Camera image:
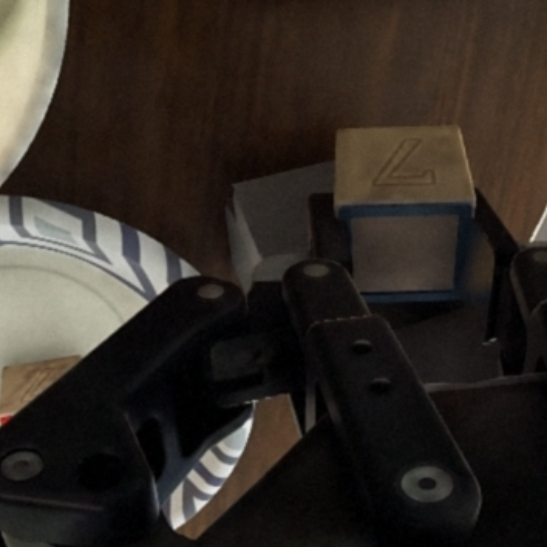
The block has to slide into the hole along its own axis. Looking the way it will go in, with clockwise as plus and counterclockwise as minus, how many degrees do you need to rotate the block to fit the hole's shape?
-21°

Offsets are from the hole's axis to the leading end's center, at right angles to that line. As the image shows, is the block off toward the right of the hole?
Yes

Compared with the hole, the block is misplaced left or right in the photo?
Right

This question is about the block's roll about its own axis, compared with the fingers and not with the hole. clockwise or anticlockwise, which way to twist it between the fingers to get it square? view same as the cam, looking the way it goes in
anticlockwise

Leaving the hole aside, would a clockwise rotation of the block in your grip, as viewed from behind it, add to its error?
Yes

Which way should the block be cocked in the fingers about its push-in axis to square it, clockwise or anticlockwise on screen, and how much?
anticlockwise, 6°
